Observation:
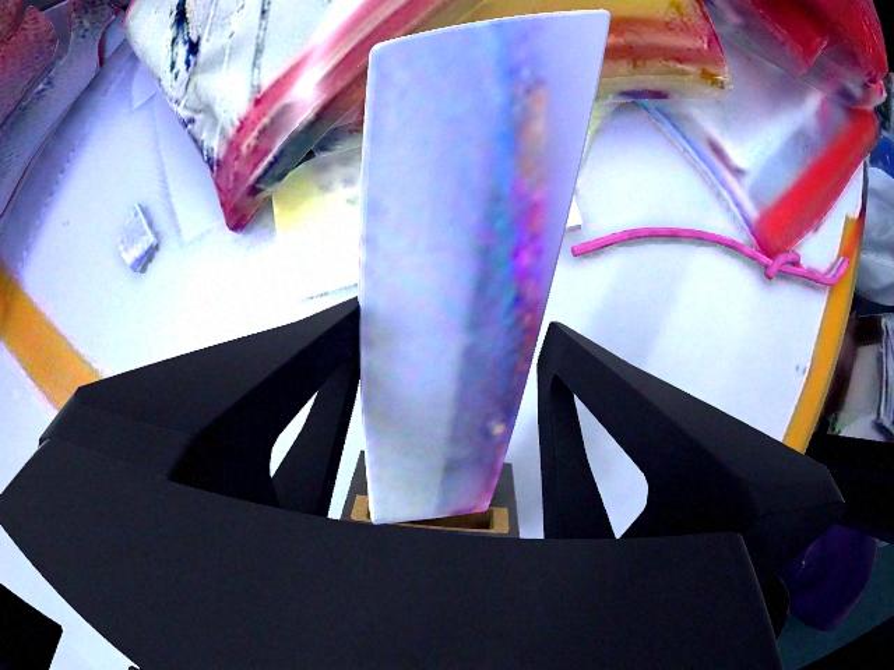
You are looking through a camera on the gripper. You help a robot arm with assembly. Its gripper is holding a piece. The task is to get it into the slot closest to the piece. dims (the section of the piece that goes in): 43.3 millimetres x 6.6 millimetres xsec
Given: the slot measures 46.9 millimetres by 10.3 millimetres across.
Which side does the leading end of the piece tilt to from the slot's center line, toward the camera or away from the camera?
Away
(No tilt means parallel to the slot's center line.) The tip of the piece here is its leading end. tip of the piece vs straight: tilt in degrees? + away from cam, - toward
+5.3°
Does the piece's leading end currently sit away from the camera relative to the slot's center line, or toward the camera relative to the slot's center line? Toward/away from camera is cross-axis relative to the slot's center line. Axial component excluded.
Toward
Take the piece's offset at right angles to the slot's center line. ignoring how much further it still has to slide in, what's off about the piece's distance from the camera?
it's too close
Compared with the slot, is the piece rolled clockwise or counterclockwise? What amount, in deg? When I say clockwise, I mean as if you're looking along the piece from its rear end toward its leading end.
17.2 degrees counterclockwise
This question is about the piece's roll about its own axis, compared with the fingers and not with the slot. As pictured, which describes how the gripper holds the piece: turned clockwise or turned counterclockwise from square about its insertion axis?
It's held turned counterclockwise from square.
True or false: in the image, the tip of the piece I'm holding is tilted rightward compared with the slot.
False
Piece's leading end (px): (429, 512)
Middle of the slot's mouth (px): (430, 515)
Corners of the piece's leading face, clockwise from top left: (369, 510), (482, 498), (488, 511), (371, 525)
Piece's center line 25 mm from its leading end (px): (438, 468)
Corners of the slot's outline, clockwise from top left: (370, 498), (493, 509), (494, 530), (365, 518)
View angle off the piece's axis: 35.2 degrees
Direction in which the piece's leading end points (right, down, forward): [-0.13, 0.84, 0.52]
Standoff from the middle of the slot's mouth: 0.0053 m
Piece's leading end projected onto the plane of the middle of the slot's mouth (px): (428, 521)
